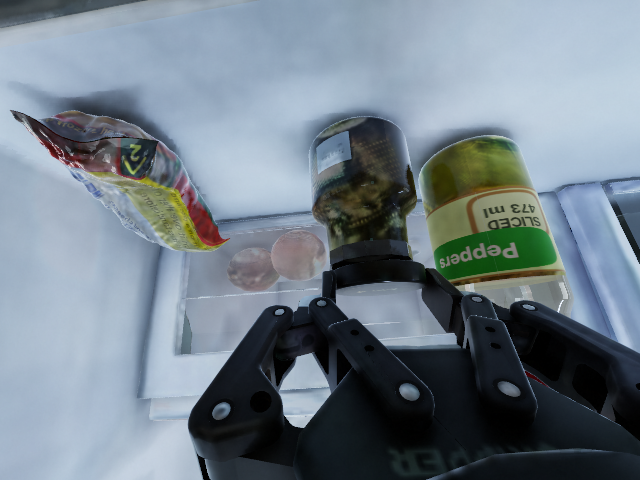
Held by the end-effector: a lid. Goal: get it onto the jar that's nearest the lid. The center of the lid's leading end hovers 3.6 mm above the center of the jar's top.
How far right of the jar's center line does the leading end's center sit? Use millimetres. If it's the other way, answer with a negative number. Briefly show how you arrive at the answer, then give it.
Leading end at [375, 271], jar at [369, 265]
Gap along the axis ≈ 3.6 mm
Pushed straight on, it lands at [375, 266]
Its miss has a component of 5.0 px right
Scale that way ≈ 1.59 px/mm
Offset = 5.0 / 1.59 = 3.1 mm
Answer: 3.1
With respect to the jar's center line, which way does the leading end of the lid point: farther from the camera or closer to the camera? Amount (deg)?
Farther, 1°
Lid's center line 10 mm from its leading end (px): [377, 287]
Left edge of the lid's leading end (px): [330, 275]
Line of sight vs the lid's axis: 78°
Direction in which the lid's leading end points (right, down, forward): [-0.04, -0.94, 0.33]
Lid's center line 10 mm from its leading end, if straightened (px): [377, 287]
